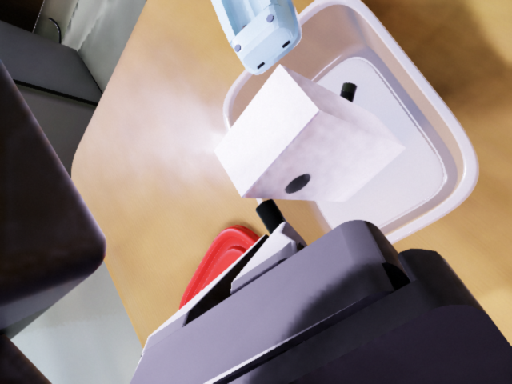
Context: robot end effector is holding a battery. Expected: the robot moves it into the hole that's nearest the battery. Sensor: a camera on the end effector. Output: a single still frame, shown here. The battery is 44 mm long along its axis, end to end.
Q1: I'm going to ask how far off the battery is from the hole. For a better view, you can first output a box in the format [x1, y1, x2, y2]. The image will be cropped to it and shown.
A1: [150, 140, 330, 320]
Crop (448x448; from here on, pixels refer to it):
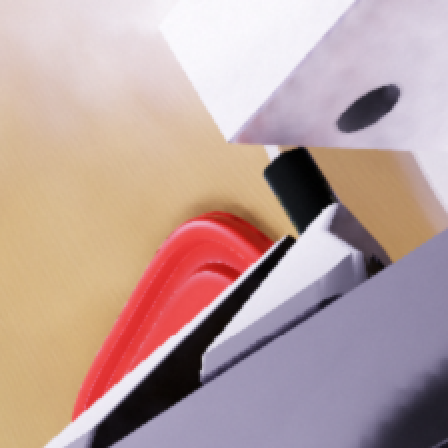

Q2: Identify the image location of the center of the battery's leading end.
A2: (280, 155)

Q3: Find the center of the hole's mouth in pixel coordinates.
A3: (368, 110)

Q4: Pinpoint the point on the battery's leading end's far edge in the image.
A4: (285, 160)

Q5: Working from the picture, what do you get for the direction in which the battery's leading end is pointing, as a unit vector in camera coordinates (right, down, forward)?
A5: [-0.50, -0.80, 0.32]

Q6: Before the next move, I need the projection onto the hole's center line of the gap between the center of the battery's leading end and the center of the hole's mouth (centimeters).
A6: 0.11

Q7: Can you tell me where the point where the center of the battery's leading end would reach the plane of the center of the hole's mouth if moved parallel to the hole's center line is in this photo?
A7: (278, 151)

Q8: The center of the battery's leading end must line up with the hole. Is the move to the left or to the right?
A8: Right

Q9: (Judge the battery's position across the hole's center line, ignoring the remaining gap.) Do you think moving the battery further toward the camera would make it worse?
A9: Yes

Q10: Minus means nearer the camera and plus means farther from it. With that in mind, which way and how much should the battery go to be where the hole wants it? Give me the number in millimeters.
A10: +7.4 mm
